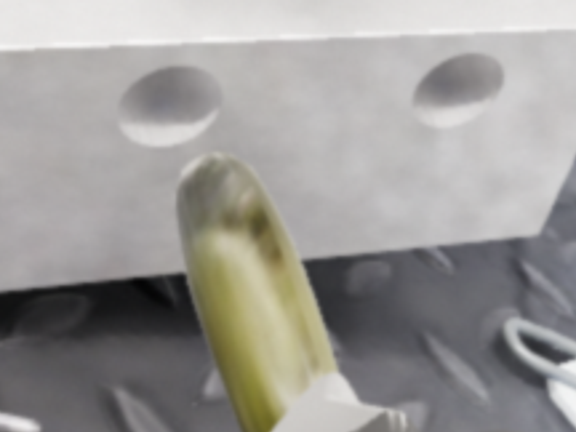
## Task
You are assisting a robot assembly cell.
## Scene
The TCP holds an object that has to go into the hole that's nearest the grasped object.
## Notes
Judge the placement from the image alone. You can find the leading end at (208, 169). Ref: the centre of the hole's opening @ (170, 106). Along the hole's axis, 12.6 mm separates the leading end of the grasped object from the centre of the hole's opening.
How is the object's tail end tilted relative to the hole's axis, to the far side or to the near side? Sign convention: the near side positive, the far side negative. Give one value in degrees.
-9

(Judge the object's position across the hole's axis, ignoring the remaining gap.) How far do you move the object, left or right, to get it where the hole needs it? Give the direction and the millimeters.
2.9 mm left

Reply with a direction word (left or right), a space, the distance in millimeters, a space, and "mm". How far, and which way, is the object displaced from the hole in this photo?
right 2.9 mm

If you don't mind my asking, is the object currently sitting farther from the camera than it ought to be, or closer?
farther
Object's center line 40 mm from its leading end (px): (282, 378)
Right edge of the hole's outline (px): (221, 89)
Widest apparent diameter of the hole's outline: 110 px
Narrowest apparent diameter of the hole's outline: 76 px
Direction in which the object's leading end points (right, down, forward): [-0.32, -0.70, 0.64]
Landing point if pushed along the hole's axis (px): (191, 120)
